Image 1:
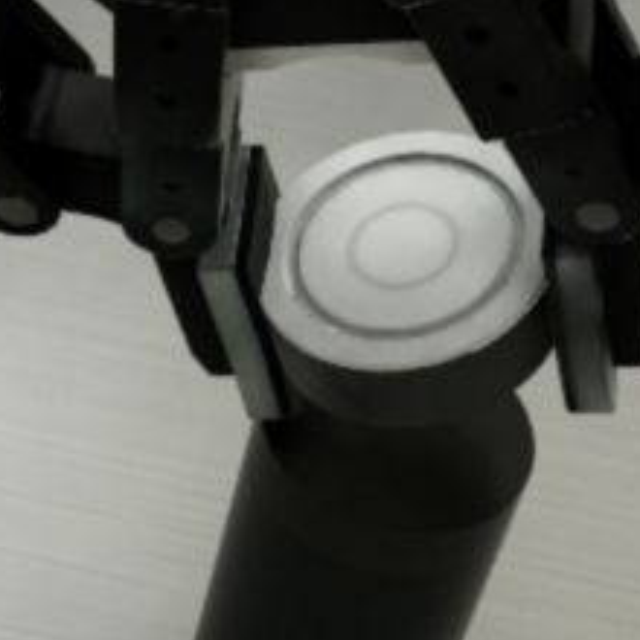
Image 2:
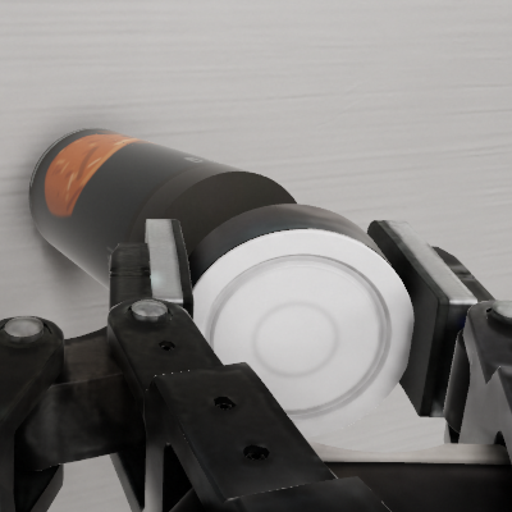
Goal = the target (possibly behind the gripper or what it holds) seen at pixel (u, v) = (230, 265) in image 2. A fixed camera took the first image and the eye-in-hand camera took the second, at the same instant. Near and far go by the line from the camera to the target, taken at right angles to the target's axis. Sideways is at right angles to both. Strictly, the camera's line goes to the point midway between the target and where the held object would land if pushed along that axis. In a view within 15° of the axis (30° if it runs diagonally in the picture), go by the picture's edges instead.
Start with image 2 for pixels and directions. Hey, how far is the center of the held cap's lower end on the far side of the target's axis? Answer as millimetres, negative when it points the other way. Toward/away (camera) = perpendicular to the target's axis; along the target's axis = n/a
-1.6

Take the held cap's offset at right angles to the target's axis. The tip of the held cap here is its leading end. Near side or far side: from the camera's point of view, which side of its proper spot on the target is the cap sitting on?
Near side

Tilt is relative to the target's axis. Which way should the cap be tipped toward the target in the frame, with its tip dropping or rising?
dropping

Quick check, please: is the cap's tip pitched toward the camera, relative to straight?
No

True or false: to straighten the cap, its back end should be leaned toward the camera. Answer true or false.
false
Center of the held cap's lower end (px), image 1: (419,306)
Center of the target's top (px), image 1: (398,423)
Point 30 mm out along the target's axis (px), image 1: (448,275)
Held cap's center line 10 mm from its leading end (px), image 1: (407,258)
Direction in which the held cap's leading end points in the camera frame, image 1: [0.16, 0.61, 0.77]
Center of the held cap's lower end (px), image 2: (282,306)
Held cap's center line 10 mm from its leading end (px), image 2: (292,332)
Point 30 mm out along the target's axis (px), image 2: (312,309)
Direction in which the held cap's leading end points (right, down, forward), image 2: [0.02, -0.35, 0.94]
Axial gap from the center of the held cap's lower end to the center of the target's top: 24.1 mm
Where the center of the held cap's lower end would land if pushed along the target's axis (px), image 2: (219,271)
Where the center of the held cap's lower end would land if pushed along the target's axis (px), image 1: (380,424)
